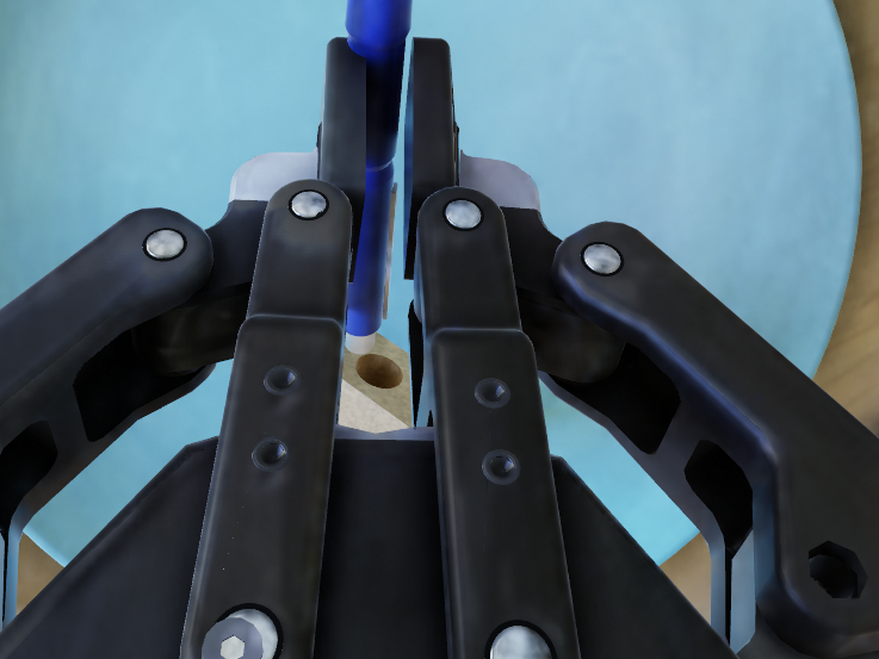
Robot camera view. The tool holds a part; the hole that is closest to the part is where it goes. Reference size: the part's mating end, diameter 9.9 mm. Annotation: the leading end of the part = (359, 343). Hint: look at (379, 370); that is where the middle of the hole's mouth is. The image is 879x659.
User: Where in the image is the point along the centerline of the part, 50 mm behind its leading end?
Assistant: (369, 185)
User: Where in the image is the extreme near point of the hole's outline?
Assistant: (373, 386)
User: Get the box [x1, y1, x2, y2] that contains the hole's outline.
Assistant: [355, 353, 402, 388]
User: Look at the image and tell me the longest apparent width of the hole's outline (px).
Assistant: 50 px
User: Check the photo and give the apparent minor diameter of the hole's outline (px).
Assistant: 31 px
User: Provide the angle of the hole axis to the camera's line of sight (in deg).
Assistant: 52 deg
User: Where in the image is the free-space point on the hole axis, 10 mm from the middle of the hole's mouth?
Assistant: (391, 338)
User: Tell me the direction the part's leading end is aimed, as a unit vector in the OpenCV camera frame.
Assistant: [-0.06, 0.75, 0.66]
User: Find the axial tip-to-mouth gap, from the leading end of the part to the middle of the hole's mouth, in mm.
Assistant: 11.1 mm
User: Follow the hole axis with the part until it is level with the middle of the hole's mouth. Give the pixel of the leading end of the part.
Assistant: (345, 380)
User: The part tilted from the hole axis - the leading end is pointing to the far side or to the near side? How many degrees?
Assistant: far side, 18 deg
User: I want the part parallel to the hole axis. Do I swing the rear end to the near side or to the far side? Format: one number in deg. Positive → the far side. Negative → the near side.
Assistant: 18
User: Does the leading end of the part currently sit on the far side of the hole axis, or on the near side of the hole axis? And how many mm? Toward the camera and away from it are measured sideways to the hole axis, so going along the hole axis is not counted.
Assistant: near side, 7.6 mm
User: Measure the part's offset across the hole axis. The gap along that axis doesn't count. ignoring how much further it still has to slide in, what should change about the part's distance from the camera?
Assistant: make it farther
